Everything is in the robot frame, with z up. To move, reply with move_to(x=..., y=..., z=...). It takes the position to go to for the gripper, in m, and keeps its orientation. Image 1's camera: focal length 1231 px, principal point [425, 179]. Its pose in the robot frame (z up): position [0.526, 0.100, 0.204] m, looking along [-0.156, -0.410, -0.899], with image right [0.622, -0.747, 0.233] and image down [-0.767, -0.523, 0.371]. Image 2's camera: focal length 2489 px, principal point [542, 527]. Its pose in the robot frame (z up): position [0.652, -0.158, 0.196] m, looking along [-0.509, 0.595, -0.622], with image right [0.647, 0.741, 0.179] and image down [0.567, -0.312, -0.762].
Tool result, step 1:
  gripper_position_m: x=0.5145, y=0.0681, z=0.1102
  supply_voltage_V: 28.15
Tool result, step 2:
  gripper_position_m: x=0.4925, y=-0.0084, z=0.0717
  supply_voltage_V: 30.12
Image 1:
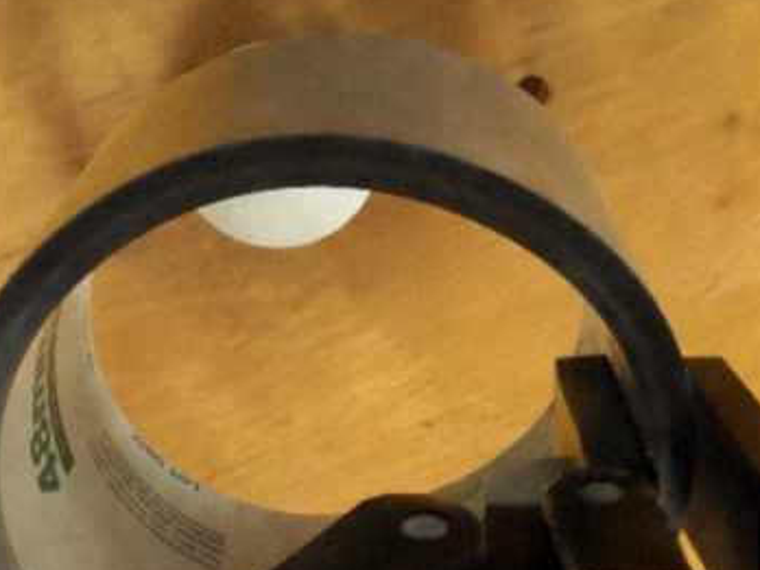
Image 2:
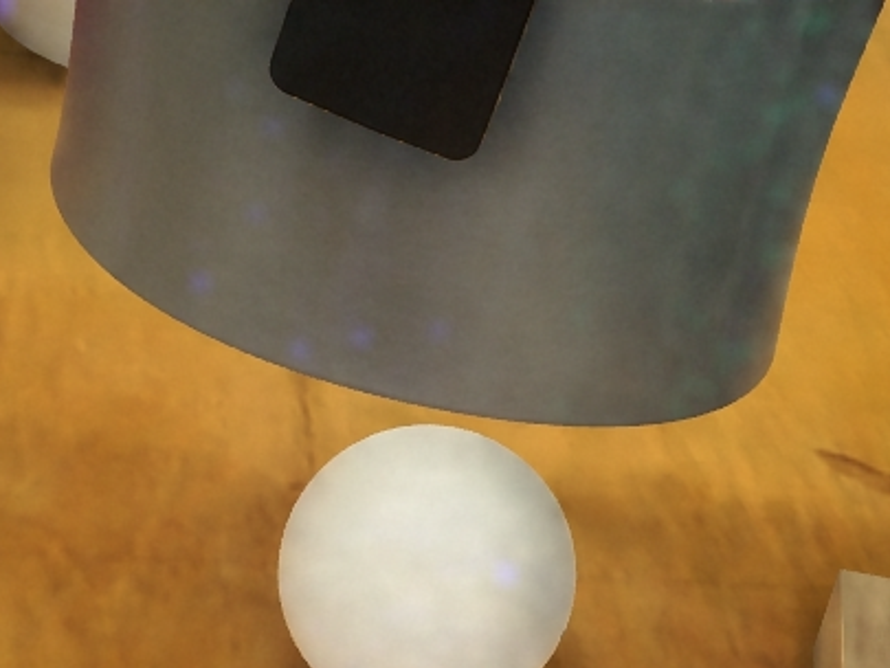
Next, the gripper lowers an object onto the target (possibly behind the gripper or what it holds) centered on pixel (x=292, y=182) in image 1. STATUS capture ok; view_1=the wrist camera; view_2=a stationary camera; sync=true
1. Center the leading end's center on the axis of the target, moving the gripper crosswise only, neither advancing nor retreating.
move_to(x=0.4978, y=-0.0015, z=0.0717)

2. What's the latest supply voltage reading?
30.12 V

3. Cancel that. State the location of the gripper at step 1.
x=0.5145, y=0.0681, z=0.1102
